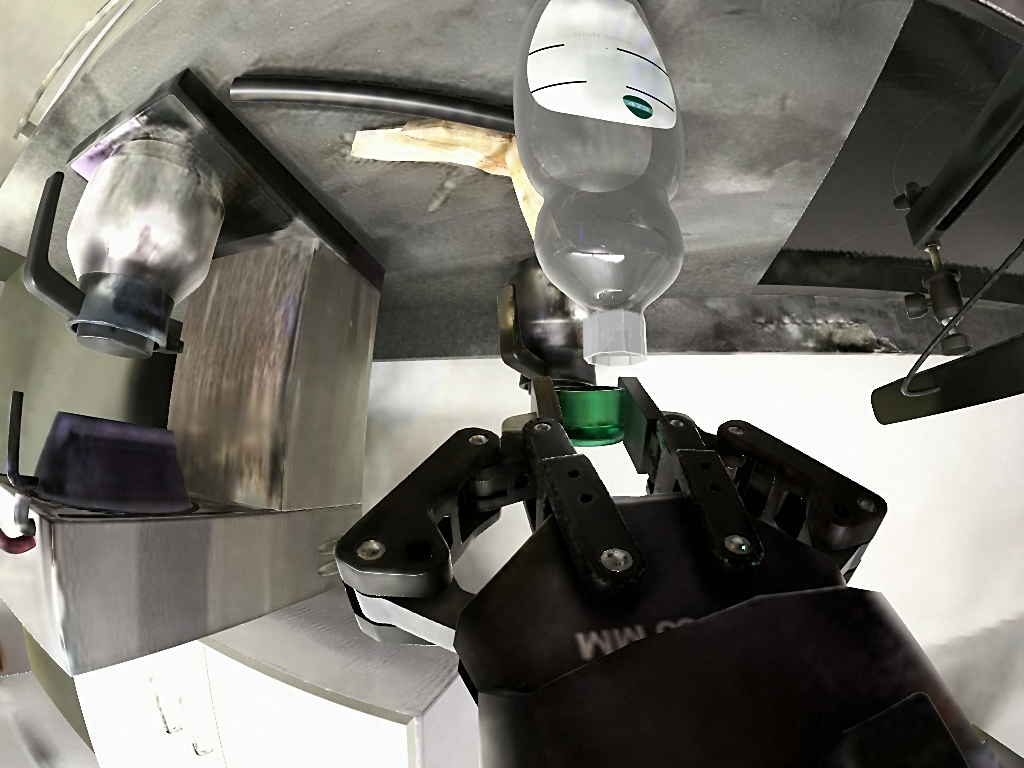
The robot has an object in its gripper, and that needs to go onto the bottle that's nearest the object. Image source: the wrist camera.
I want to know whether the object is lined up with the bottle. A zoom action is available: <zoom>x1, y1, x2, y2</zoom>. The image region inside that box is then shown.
<zoom>480, 300, 680, 500</zoom>
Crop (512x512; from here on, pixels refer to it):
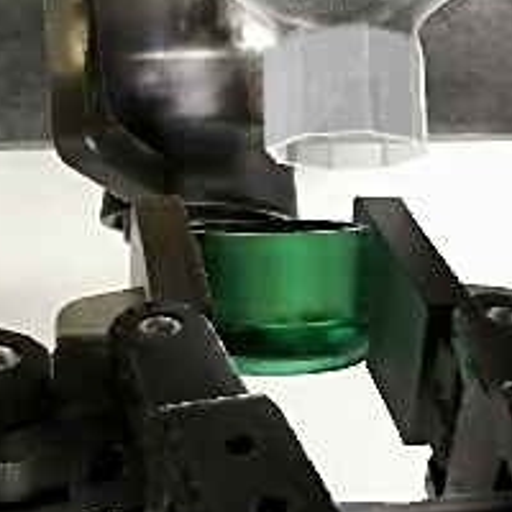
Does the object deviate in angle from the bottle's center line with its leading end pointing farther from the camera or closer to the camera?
Closer
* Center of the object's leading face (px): (271, 225)
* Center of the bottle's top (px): (347, 152)
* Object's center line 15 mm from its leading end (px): (271, 325)
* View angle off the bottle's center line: 76 degrees
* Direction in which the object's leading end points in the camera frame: [-0.02, -1.00, -0.05]
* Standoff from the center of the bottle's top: 11.2 mm
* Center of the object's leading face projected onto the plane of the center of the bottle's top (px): (271, 152)
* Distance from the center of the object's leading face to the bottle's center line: 11.5 mm
